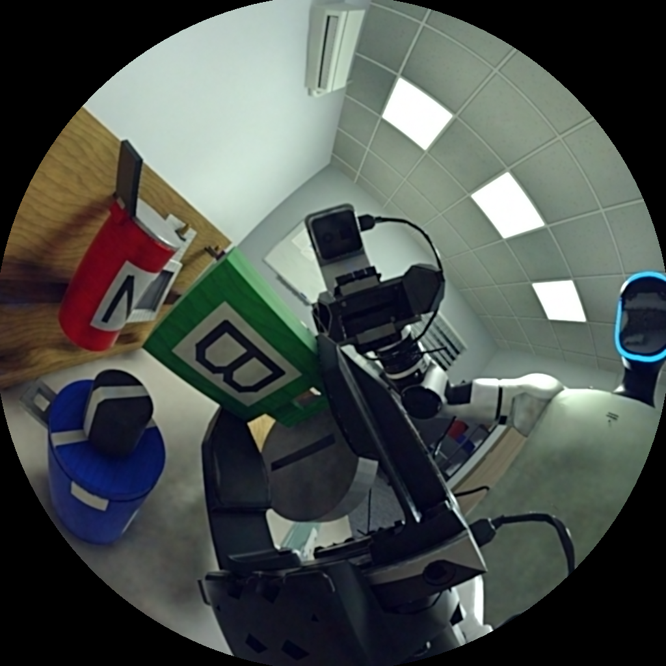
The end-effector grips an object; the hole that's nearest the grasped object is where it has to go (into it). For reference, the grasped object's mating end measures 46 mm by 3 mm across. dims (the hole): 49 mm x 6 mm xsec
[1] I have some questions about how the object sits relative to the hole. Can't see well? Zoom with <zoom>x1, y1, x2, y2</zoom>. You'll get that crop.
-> <zoom>160, 260, 490, 590</zoom>
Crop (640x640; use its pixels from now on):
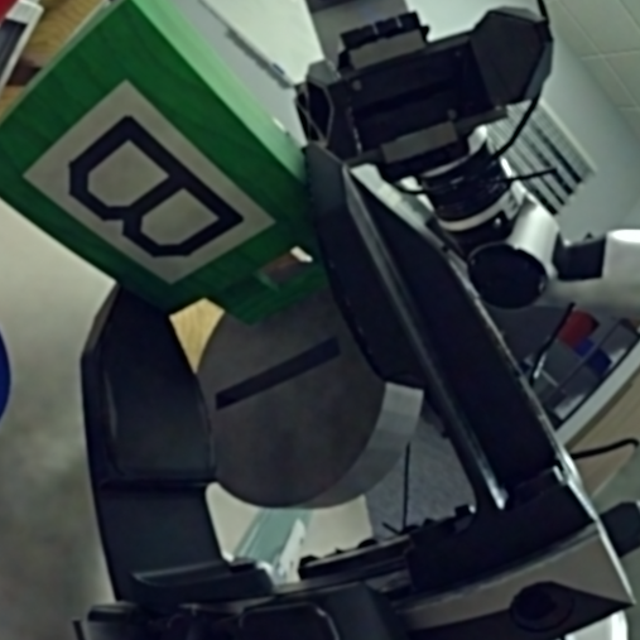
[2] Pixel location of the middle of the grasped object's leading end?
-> (314, 288)
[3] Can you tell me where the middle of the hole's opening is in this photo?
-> (270, 377)
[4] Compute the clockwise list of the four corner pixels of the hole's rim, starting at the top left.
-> (215, 393), (336, 334), (340, 354), (216, 410)
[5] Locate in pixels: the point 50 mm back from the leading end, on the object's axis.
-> (183, 182)
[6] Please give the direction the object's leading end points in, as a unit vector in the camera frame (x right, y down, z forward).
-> [0.51, 0.63, 0.59]
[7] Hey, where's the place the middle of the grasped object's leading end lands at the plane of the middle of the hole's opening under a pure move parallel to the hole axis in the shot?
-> (327, 296)
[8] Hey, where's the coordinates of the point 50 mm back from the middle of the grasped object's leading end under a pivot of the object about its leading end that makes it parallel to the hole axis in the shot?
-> (164, 196)
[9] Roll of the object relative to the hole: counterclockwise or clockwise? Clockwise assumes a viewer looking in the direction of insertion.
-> Counterclockwise
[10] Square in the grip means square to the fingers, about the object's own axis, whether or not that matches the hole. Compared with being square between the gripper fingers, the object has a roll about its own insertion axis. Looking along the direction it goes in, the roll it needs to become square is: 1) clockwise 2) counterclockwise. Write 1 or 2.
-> 2
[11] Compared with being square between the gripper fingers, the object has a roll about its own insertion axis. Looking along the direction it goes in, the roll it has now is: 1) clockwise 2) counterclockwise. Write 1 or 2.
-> 1
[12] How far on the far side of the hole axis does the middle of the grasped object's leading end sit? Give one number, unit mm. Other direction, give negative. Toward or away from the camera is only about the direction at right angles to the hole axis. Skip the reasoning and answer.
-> -7.5
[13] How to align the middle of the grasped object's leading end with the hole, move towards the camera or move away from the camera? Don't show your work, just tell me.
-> Away
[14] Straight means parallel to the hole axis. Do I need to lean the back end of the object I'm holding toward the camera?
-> No.
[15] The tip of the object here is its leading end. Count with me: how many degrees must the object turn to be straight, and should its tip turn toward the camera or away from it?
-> 5 degrees, toward the camera.
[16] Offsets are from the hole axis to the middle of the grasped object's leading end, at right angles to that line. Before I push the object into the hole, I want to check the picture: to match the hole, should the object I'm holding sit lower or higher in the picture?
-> lower
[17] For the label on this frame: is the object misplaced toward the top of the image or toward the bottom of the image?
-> Top
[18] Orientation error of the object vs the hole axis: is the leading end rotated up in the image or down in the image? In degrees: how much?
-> Down, 4 degrees
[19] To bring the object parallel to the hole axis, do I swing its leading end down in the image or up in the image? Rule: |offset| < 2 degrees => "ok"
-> Up
